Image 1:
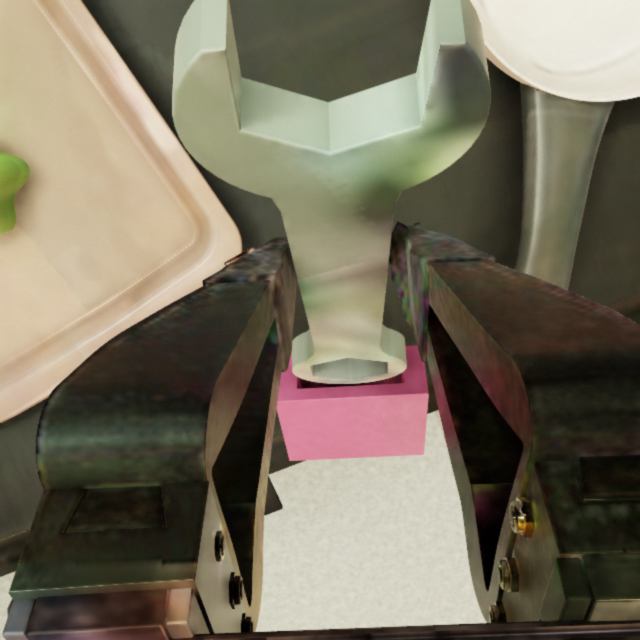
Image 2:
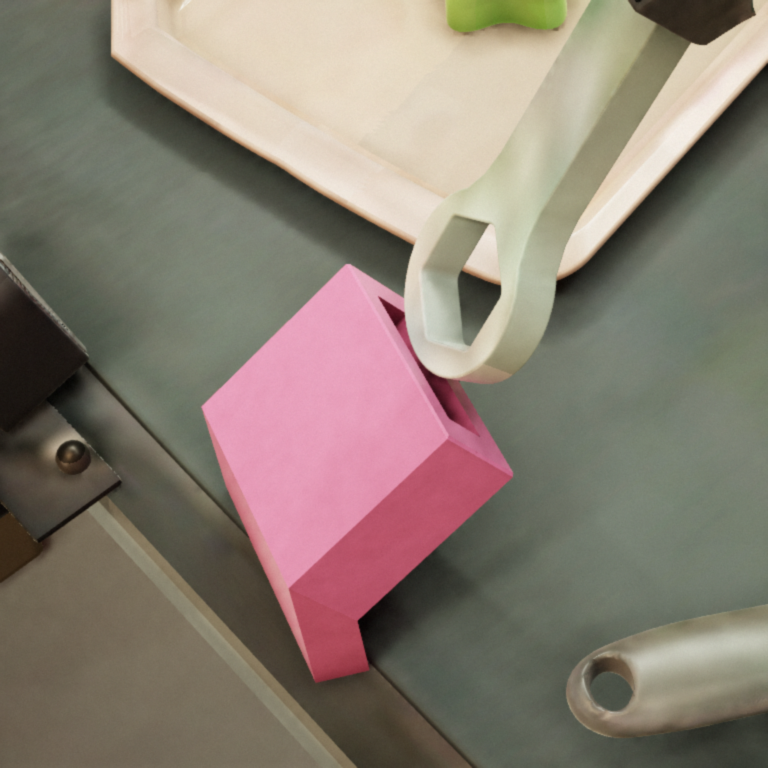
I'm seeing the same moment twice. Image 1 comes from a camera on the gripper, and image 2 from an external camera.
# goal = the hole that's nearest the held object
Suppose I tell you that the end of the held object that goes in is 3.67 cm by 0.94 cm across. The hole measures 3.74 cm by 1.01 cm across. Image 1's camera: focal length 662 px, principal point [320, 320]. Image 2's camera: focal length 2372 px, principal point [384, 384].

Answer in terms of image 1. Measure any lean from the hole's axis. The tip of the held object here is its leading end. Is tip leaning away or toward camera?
away

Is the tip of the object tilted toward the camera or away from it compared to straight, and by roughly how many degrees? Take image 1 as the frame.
Away from the camera, 20°

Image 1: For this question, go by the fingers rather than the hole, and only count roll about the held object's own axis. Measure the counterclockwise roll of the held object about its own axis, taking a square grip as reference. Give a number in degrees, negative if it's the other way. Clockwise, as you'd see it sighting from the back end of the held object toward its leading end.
-1

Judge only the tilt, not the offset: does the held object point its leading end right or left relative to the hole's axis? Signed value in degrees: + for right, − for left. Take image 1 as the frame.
0

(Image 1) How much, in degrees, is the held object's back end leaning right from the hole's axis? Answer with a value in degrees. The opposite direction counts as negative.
0
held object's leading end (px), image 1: [349, 370]
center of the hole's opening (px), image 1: [350, 374]
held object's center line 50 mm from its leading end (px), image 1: [347, 324]
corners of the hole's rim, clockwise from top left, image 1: [297, 365], [402, 359], [404, 383], [297, 388]
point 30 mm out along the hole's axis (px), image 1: [345, 320]
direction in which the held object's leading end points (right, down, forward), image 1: [0.06, 0.33, 0.94]
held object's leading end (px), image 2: [434, 357]
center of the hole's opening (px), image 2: [427, 364]
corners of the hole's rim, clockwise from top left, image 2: [377, 295], [408, 314], [480, 437], [448, 418]
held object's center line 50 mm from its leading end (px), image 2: [558, 156]
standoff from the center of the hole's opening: 2.0 mm
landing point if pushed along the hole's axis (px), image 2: [427, 364]
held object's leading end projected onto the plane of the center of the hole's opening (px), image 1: [350, 374]

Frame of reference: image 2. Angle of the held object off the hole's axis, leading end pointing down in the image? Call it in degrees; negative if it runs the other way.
13

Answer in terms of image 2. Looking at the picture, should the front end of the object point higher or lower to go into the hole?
higher
